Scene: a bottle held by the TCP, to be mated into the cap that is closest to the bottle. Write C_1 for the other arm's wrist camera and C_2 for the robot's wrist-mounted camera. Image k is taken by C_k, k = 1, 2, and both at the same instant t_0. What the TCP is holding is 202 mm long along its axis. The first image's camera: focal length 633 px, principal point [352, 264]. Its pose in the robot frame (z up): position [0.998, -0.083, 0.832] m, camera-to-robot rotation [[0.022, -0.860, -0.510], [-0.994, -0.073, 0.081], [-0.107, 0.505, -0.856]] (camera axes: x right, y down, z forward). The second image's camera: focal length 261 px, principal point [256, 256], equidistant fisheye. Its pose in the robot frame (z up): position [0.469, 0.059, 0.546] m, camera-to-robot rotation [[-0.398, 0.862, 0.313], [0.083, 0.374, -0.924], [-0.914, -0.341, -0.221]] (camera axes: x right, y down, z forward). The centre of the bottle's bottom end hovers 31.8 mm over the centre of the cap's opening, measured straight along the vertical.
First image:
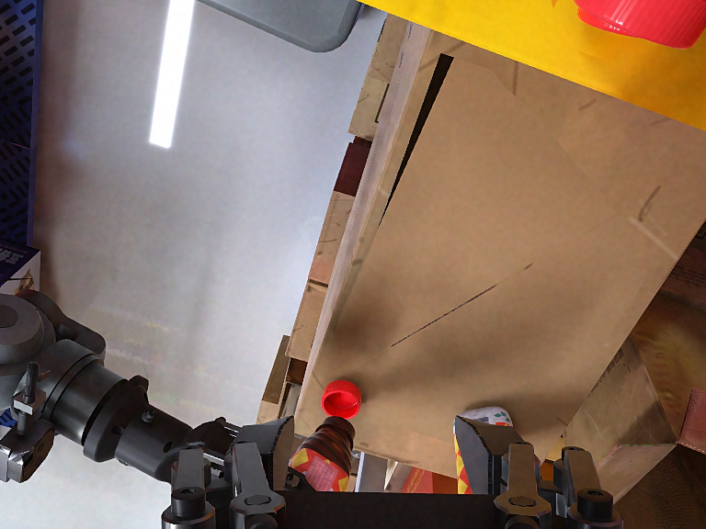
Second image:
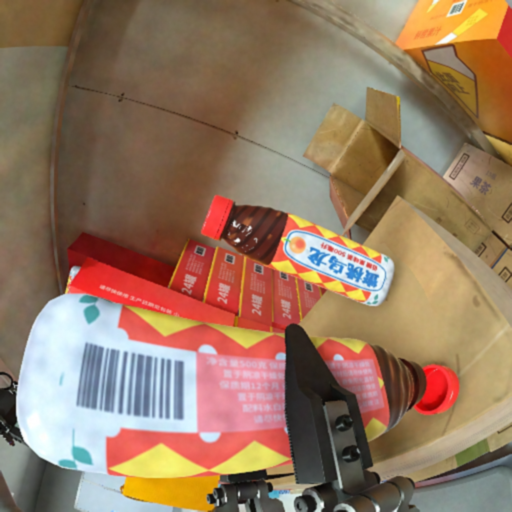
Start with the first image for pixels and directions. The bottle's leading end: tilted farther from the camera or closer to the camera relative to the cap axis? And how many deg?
farther, 1.2 degrees
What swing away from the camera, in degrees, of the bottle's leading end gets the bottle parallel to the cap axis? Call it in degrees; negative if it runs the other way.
-1.2
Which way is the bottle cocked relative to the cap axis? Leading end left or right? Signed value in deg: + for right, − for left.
+11.9
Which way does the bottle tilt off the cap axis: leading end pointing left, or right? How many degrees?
right, 11.9 degrees
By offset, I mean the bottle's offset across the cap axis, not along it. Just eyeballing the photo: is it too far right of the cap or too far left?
It's too far right.
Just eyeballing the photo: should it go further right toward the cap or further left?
It should go further left.
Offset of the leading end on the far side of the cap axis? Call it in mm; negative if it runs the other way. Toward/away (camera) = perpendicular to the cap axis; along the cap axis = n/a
+1.5
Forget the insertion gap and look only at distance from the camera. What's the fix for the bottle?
Move it toward the camera.
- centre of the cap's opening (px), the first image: [340, 405]
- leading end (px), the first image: [338, 429]
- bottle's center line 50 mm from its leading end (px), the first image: [320, 466]
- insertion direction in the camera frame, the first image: [0.11, -0.51, 0.86]
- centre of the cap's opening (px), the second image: [429, 389]
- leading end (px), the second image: [405, 384]
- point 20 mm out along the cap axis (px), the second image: [415, 388]
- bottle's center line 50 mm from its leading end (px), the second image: [359, 393]
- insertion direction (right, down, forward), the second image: [0.91, 0.34, 0.22]
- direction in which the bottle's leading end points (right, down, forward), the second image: [0.89, 0.22, 0.39]
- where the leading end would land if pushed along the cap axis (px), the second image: [429, 385]
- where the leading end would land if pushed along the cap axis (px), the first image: [342, 407]
